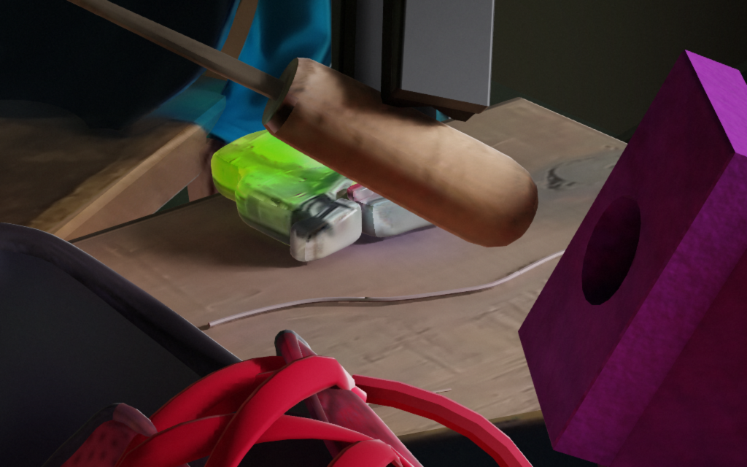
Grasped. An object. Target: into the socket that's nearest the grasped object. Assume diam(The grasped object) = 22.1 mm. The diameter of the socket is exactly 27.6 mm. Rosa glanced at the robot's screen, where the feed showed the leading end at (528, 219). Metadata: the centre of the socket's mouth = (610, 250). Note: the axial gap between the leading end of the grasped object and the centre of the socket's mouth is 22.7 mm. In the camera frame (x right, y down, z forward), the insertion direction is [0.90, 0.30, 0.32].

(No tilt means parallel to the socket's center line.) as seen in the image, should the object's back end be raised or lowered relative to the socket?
it should be lowered.
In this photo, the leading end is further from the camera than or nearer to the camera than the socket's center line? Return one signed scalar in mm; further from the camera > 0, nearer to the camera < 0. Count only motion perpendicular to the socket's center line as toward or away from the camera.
0
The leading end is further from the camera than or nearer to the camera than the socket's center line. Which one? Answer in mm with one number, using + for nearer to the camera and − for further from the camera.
0
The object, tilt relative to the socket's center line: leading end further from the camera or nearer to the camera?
Nearer
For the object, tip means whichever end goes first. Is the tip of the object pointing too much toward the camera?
Yes
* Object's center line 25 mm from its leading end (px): (437, 173)
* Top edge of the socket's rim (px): (629, 195)
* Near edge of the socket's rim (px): (634, 258)
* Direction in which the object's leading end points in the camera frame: [0.86, 0.44, 0.25]
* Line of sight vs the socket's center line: 66°
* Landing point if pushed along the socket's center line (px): (610, 248)
